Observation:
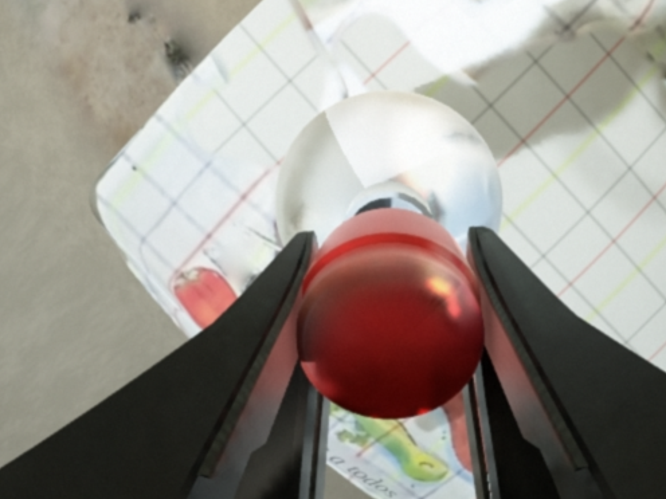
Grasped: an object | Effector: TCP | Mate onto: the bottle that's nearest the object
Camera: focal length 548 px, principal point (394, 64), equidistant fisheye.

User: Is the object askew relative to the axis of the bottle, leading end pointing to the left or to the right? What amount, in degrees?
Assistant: 0 degrees

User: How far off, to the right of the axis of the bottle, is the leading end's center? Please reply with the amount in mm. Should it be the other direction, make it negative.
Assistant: +0.3

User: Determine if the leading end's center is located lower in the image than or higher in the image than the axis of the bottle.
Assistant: Lower

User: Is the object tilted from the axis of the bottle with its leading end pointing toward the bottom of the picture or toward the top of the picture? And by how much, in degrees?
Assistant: 0 degrees

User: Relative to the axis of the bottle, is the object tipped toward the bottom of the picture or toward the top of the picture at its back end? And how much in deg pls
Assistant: 0 degrees

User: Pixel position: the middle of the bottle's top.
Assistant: (389, 238)

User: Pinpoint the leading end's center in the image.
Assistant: (390, 280)

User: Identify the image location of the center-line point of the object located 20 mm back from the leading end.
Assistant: (390, 320)

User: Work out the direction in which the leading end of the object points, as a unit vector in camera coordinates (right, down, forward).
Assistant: [-0.01, 0.08, 1.00]

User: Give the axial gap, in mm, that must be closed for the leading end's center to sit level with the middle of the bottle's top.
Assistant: Can't tell exactly from nearly end-on: probably 23 to 37 mm. A side view would help.

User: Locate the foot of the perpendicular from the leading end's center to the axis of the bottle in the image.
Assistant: (388, 272)

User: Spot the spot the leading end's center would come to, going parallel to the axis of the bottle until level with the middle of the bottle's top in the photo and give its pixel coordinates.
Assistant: (390, 245)

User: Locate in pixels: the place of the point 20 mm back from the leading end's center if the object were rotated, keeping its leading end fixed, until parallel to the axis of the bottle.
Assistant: (390, 321)

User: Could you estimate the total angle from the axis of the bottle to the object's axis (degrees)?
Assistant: 0 degrees
